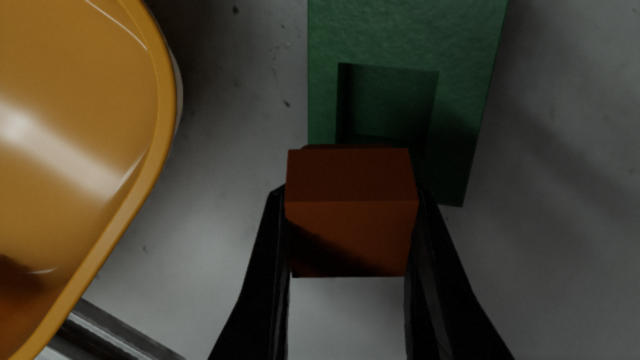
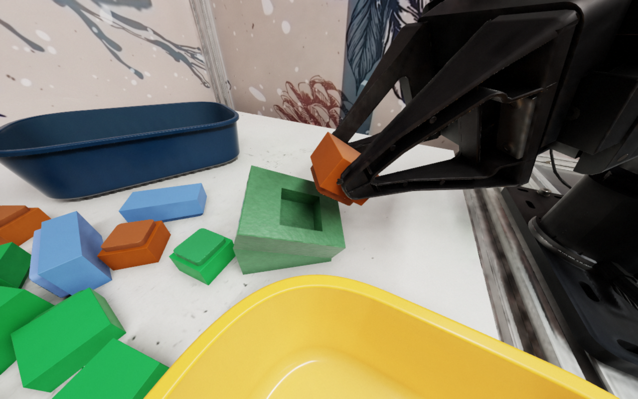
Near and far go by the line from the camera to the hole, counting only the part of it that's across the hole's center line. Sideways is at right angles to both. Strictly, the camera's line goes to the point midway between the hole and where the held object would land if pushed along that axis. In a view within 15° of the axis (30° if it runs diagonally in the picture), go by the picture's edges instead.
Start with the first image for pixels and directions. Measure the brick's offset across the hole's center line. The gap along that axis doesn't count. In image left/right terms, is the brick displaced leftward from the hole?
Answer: Yes

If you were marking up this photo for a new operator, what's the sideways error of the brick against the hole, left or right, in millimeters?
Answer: Left, 5 mm

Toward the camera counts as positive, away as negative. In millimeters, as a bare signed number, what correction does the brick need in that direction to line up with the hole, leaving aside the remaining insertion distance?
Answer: 5

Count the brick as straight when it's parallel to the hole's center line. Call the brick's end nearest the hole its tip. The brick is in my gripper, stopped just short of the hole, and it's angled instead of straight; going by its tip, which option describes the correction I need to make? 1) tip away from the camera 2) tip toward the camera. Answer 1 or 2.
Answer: 1

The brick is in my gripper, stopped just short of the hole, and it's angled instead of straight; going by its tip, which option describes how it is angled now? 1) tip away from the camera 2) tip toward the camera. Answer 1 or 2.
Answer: 2

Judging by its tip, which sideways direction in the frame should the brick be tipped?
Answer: Right

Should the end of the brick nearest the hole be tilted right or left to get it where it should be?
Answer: right

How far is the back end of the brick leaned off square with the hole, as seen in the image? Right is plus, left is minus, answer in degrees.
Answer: 15.0°
